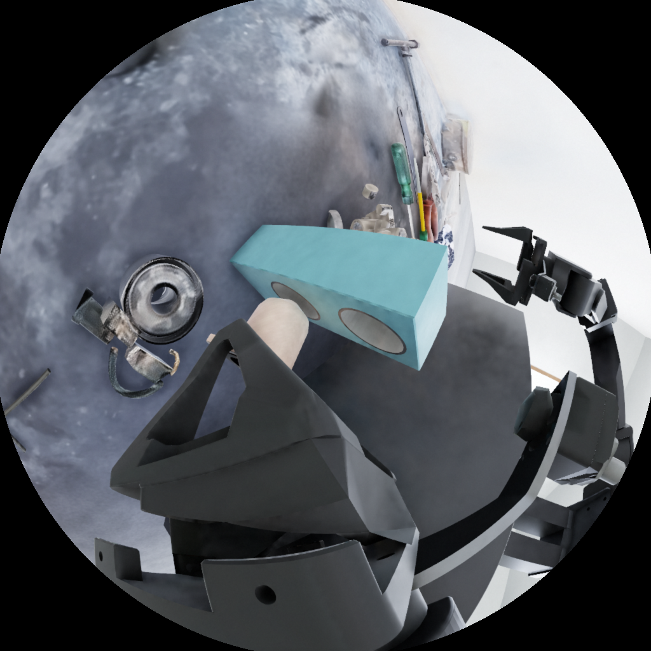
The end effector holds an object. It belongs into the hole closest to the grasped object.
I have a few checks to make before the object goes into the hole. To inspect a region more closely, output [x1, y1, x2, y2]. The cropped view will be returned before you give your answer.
[250, 240, 360, 350]
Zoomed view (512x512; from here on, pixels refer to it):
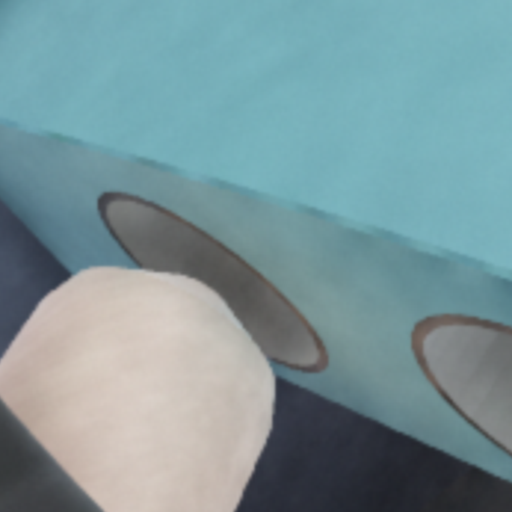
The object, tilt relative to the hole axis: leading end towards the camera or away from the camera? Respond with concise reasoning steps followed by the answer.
If it were straight, the object would be seen about 76° from end-on
It's seen about 63° from end-on
Its tail end leans 76 - 63 = 13° towards the camera, so its leading end points away from the camera
=> away
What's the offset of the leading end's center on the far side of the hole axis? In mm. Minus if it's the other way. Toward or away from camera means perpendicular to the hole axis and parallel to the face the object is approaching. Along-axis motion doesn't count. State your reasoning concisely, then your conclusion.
Leading end at (194, 299), hole at (210, 286)
Gap along the axis ≈ 4.2 mm
Pushed straight in, it lands at (214, 272)
Its miss has a component of 13.8 px towards the camera
Scale that way ≈ 2.08 px/mm
Offset = 13.8 / 2.08 = 6.6 mm
=> -6.6
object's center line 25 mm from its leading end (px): (95, 474)
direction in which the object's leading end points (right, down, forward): [0.38, -0.81, 0.44]
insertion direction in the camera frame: [0.55, -0.80, 0.25]
